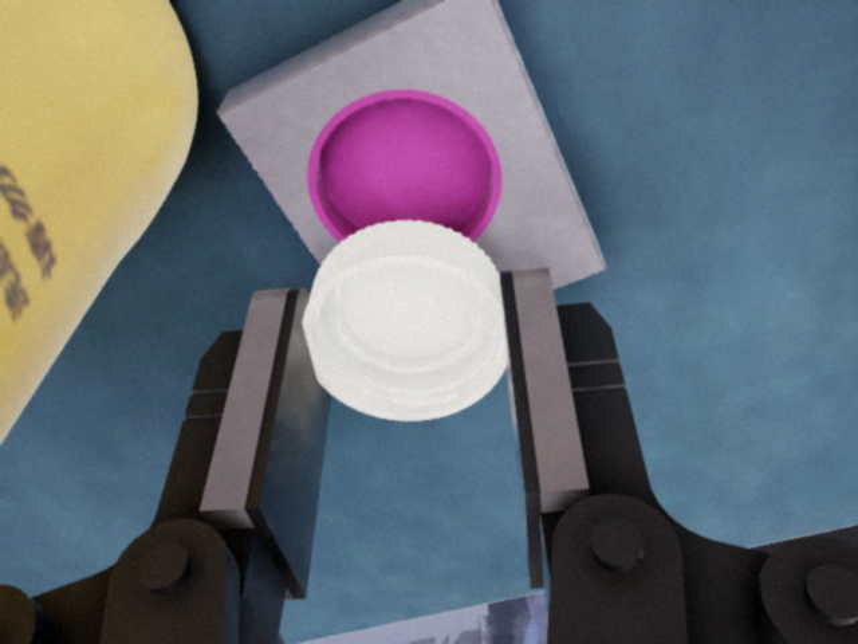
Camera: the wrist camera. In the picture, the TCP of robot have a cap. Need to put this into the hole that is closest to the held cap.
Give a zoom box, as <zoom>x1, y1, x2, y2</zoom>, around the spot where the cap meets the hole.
<zoom>90, 0, 580, 490</zoom>
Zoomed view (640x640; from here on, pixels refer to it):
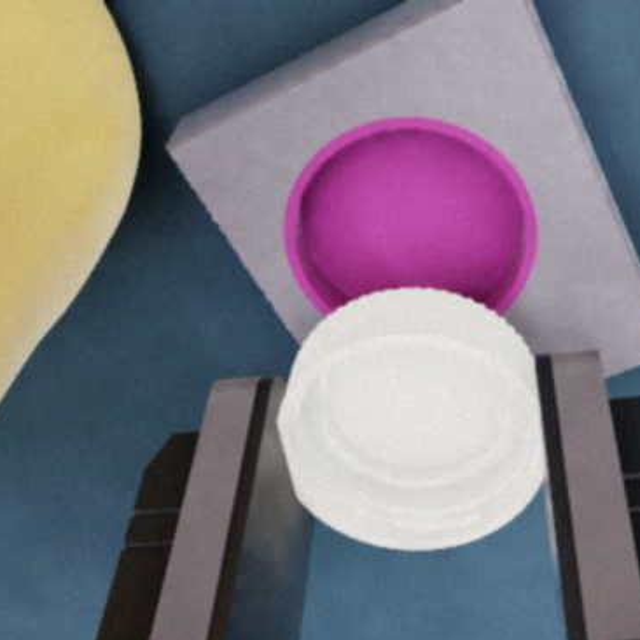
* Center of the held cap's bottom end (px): (416, 392)
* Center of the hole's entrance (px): (410, 241)
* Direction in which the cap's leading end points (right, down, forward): [0.02, -0.60, 0.80]
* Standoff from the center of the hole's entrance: 25.3 mm
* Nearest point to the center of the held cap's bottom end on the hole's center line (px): (403, 344)
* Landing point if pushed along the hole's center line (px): (421, 285)

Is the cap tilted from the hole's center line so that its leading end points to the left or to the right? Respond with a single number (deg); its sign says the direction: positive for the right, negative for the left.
1

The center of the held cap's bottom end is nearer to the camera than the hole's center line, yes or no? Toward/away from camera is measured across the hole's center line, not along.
No

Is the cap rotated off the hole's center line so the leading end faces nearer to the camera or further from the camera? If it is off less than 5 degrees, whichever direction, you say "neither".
neither

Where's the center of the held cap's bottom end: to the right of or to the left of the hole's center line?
Right

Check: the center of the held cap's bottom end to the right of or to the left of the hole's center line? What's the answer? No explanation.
Right
